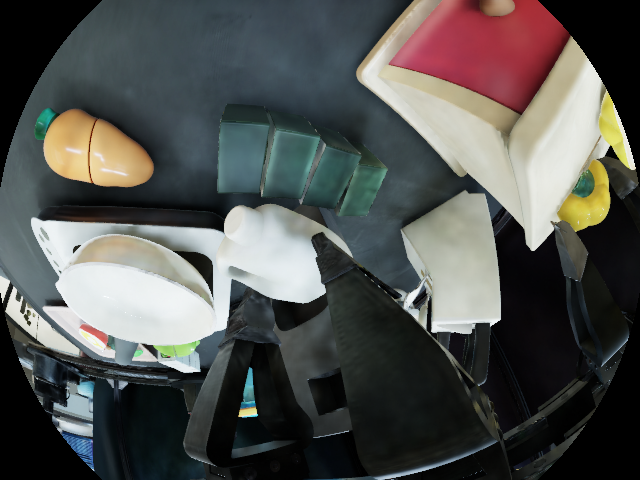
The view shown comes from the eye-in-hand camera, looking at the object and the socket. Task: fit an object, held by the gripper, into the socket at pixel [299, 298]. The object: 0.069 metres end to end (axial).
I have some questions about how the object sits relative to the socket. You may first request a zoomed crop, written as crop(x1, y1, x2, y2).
crop(170, 120, 440, 390)
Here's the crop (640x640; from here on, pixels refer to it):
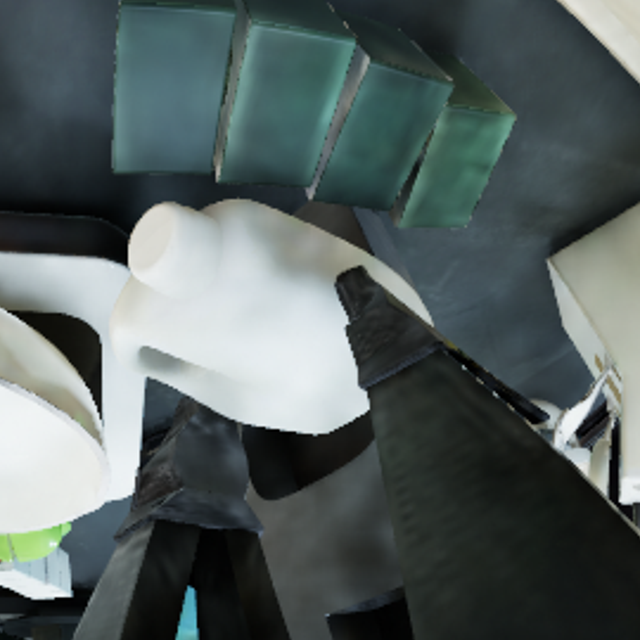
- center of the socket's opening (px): [307, 424]
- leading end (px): [355, 356]
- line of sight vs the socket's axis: 41.3°
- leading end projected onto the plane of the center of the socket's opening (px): [363, 361]
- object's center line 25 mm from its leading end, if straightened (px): [288, 317]
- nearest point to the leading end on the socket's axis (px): [299, 421]
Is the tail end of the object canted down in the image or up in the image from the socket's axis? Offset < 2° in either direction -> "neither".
down
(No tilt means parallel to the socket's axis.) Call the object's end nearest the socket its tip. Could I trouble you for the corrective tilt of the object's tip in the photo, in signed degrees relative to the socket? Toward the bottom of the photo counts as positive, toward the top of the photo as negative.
+5.9°
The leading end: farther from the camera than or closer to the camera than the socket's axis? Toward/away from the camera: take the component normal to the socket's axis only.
closer
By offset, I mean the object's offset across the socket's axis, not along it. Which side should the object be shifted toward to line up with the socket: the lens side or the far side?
the far side
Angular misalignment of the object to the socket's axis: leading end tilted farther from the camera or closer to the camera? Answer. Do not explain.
farther
